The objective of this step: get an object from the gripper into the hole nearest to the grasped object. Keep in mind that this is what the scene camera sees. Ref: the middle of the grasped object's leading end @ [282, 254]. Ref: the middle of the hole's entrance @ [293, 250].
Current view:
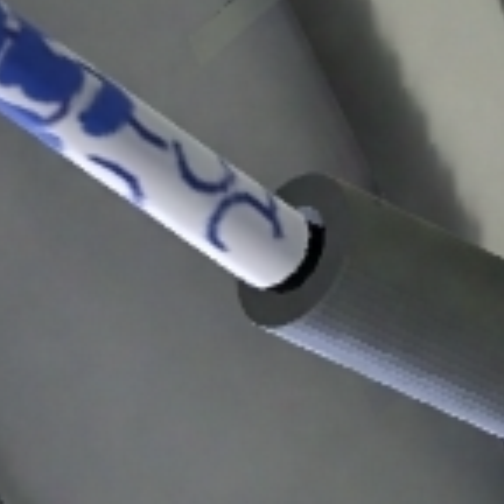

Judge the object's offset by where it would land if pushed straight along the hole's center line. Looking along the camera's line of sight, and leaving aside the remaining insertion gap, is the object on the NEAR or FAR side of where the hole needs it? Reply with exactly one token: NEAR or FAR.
NEAR
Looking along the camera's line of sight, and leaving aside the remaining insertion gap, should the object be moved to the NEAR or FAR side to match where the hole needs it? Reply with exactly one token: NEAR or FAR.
FAR
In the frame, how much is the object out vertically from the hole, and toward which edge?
0.7 mm, toward the bottom edge
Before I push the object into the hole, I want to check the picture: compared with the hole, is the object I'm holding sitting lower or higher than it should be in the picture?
lower
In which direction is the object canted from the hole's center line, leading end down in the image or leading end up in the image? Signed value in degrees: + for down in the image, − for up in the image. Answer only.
+8
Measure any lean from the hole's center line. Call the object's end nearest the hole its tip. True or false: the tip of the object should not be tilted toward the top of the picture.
False
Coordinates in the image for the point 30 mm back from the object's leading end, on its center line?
[31, 78]
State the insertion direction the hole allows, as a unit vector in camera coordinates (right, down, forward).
[0.74, 0.35, 0.58]
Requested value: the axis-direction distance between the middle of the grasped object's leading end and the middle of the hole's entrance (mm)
6.8 mm
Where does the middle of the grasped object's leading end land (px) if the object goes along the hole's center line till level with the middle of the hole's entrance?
[341, 281]
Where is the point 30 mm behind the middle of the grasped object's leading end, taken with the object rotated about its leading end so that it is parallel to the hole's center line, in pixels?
[10, 127]
